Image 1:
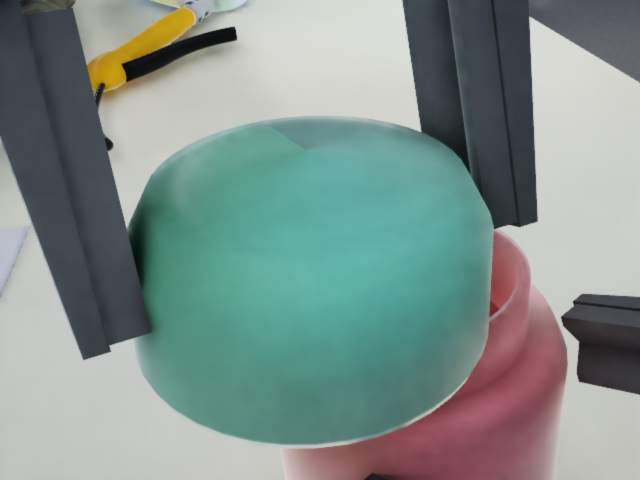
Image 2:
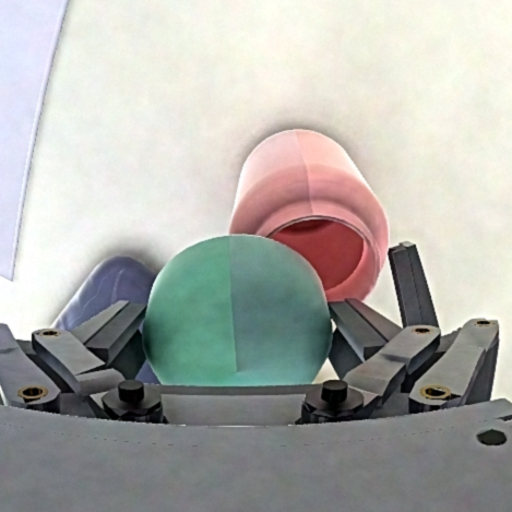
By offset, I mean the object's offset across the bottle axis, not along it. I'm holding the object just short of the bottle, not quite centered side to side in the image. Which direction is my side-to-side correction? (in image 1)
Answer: Rightward.
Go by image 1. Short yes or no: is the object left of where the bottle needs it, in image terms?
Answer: Yes
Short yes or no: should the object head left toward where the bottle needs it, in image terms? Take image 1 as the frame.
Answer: No
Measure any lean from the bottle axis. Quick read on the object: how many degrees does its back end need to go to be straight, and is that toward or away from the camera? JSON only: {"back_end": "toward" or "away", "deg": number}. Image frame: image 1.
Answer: {"back_end": "toward", "deg": 2}
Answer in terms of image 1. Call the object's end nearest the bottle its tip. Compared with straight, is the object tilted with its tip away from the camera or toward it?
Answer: It's tilted with its tip toward the camera.
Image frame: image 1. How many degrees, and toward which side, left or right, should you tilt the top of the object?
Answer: 4 degrees, left
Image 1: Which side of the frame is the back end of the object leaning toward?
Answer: Right
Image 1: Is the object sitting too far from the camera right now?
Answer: No
